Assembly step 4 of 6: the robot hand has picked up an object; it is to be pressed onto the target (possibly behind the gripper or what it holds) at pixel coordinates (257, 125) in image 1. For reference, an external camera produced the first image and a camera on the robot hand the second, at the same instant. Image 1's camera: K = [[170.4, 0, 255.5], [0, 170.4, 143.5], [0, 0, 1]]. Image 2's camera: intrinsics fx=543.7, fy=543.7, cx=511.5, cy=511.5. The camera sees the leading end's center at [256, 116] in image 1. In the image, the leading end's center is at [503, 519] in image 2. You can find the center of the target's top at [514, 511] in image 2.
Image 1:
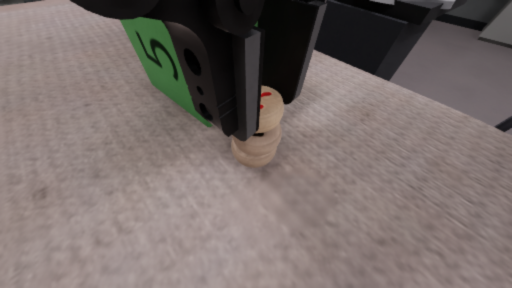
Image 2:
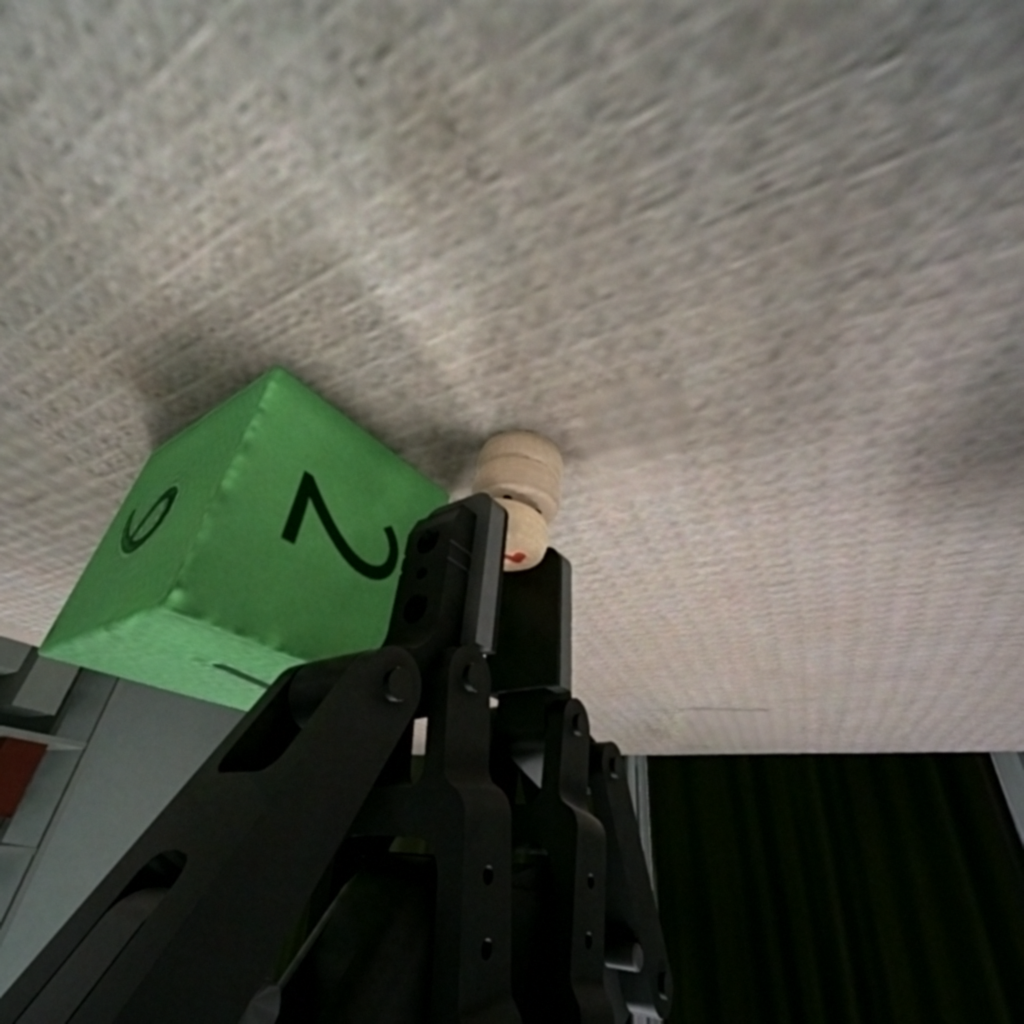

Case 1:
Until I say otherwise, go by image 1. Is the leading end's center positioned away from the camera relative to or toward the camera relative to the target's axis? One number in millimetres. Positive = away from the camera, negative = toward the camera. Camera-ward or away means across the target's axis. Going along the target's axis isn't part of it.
3

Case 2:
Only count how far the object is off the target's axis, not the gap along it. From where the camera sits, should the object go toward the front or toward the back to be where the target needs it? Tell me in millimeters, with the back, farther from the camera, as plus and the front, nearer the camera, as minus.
-3 mm

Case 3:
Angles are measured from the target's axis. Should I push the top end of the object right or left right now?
Right

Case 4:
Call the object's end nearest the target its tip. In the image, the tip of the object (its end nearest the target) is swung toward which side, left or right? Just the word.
right

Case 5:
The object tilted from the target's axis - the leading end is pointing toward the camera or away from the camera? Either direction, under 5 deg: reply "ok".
ok

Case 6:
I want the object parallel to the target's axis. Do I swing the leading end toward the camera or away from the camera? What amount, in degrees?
away, 2 deg
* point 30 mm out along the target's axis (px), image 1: [260, 63]
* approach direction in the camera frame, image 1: [-0.03, 0.61, 0.79]
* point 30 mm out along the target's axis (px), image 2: [504, 614]
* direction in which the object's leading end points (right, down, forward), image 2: [0.13, -0.85, 0.50]
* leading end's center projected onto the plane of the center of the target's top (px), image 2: [504, 510]
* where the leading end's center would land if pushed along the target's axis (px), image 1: [256, 121]

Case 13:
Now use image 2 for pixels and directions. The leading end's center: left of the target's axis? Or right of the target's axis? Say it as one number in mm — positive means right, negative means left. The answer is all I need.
-3

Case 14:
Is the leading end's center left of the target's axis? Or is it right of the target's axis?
left
